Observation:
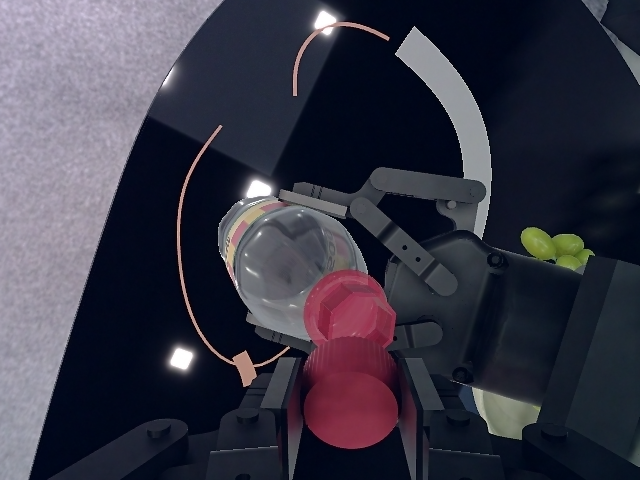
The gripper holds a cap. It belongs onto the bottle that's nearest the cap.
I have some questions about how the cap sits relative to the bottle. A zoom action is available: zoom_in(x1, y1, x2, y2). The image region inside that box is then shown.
zoom_in(190, 230, 440, 480)
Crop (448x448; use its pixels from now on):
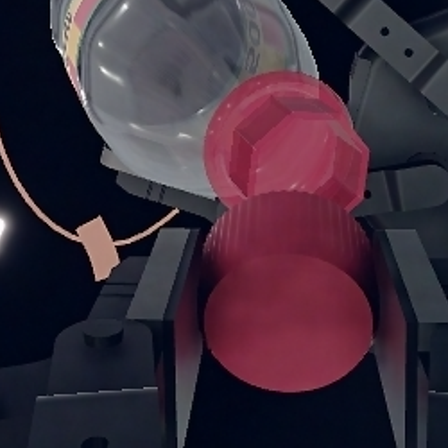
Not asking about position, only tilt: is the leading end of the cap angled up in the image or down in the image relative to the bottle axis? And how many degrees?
Up, 12°
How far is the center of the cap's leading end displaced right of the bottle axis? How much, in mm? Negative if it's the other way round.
-7
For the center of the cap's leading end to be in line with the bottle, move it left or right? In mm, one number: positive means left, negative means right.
-7
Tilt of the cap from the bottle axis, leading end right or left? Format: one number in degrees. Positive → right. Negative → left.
19
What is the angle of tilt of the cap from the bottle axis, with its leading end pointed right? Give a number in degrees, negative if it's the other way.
19
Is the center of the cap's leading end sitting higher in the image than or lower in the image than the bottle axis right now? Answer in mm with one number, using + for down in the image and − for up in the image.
13
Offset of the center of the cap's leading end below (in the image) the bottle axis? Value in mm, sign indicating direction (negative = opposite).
13
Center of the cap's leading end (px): (287, 264)
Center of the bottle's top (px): (309, 173)
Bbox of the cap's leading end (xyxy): [201, 190, 373, 334]
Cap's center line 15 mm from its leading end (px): (287, 321)
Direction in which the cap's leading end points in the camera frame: [0.05, -0.35, 0.94]
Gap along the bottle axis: 9 mm
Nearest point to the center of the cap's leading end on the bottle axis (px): (327, 188)
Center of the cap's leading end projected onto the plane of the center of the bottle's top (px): (271, 246)
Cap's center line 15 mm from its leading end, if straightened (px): (318, 302)
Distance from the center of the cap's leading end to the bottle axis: 15 mm
